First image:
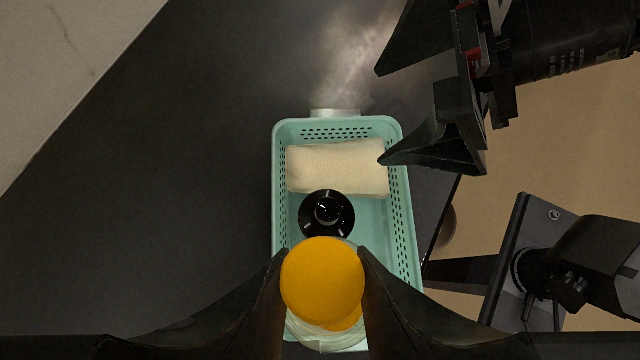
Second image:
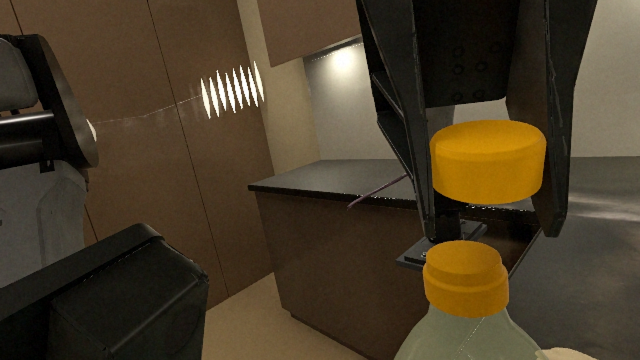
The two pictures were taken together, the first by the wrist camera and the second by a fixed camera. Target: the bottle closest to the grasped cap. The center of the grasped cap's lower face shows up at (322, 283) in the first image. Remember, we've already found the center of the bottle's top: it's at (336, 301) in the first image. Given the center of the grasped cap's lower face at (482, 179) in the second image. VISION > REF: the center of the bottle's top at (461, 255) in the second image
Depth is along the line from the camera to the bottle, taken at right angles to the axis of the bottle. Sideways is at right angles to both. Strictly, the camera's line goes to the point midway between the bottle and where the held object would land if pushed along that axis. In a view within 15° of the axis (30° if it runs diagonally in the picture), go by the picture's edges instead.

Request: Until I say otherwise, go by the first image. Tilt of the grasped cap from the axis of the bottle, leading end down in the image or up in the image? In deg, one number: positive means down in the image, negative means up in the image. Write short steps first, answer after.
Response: Leading end at (322, 283)
10 mm back along its center line: (322, 279)
If it were straight, that would be at (323, 284)
The difference has a component of 5.3 px up in the image
At about 2.69 px/mm, that's 5.3 / 2.69 = 2.0 mm
Its back end leans asin(2.0 / 10) = 12° that way, so its leading end points down in the image
Final answer: +12
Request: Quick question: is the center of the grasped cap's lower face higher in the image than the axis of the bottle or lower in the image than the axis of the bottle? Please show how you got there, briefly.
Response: Leading end at (322, 283), bottle at (336, 301)
Gap along the axis ≈ 33.1 mm
Pushed straight on, it lands at (321, 280)
Its miss has a component of 20.6 px up in the image
Scale that way ≈ 2.04 px/mm
Offset = 20.6 / 2.04 = 10.1 mm
Final answer: higher
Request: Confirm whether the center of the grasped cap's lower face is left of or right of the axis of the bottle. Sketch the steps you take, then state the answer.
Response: Leading end at (322, 283), bottle at (336, 301)
Gap along the axis ≈ 33.1 mm
Pushed straight on, it lands at (321, 280)
Its miss has a component of 15.5 px left
Scale that way ≈ 1.91 px/mm
Offset = 15.5 / 1.91 = 8.1 mm
Final answer: left
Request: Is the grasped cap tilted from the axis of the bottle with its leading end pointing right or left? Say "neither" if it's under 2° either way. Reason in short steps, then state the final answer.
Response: Leading end at (322, 283)
10 mm back along its center line: (322, 279)
If it were straight, that would be at (323, 284)
The difference has a component of 1.4 px left
At about 2.55 px/mm, that's 1.4 / 2.55 = 0.5 mm
Its back end leans asin(0.5 / 10) = 3° that way, so its leading end points right
Final answer: right
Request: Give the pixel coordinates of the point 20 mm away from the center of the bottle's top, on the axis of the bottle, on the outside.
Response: (339, 305)
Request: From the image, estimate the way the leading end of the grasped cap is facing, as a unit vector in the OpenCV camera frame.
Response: [0.03, 0.47, 0.88]
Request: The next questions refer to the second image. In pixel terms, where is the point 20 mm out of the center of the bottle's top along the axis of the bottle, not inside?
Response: (457, 207)
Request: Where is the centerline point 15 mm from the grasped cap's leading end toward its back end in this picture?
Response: (483, 137)
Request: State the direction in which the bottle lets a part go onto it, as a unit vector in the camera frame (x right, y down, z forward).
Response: [0.18, 0.96, 0.22]
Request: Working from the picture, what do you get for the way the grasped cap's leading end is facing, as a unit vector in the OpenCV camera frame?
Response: [0.19, 0.89, 0.41]
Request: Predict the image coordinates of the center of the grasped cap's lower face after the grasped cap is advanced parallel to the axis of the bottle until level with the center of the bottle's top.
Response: (488, 268)
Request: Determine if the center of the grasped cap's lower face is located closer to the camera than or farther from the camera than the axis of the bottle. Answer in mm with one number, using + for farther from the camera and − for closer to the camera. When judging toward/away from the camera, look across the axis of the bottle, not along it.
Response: -9.4
